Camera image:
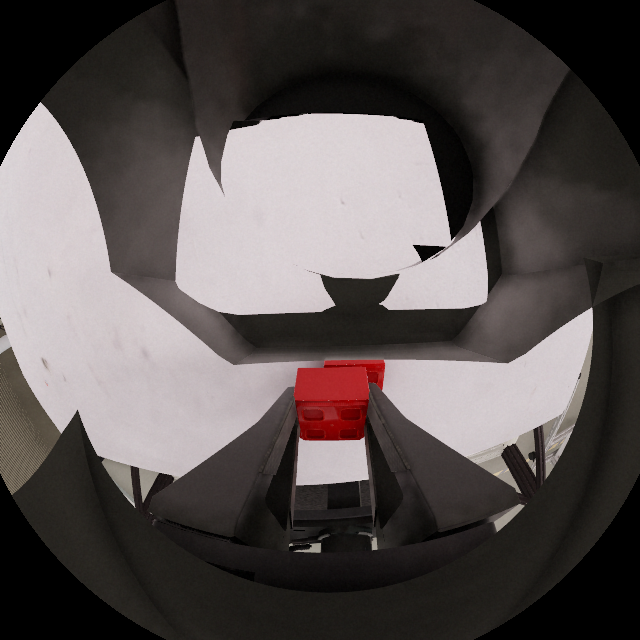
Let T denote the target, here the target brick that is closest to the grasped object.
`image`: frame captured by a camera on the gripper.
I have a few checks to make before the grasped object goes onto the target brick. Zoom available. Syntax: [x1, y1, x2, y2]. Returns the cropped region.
[230, 290, 410, 470]
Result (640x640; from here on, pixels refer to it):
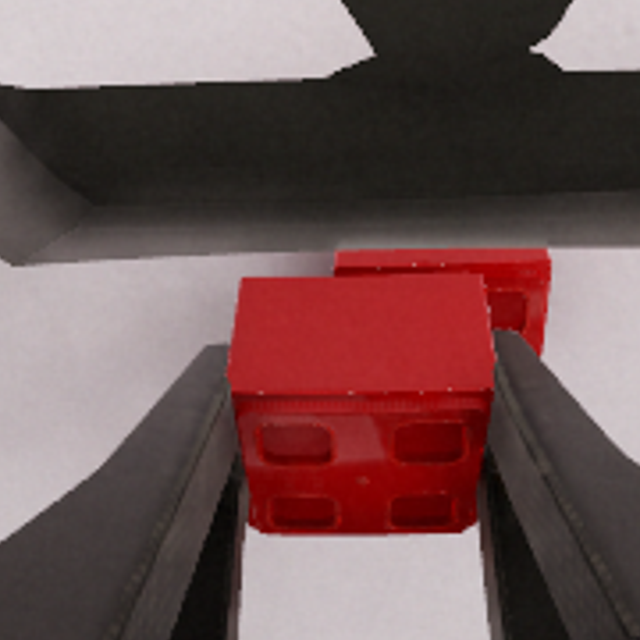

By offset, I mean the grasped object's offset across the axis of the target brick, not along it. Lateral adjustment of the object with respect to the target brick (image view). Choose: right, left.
Right

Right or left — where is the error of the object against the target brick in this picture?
Left

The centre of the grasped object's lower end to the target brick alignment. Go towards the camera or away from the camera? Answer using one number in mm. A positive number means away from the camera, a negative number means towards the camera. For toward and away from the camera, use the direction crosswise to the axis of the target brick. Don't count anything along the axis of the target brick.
6

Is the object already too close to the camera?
Yes

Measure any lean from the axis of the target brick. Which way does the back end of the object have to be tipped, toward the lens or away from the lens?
Toward the lens

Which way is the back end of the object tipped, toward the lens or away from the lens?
Away from the lens

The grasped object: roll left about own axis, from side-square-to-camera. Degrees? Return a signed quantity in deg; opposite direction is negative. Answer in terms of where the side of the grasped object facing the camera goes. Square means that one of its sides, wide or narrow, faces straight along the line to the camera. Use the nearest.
0.1
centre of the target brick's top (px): (442, 359)
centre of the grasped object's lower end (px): (361, 355)
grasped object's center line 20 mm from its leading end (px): (362, 475)
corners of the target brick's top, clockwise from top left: (342, 281), (546, 275), (528, 425), (346, 431)
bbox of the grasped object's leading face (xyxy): [238, 272, 482, 422]
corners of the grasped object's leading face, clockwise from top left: (238, 275), (482, 272), (465, 419), (259, 422)
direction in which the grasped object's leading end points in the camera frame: [0.03, -0.53, 0.84]
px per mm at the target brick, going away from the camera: 5.2
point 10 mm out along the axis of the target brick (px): (447, 404)
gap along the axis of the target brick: 5 mm
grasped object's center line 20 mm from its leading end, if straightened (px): (362, 457)
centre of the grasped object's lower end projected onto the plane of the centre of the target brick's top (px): (361, 333)
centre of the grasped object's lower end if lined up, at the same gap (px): (445, 382)
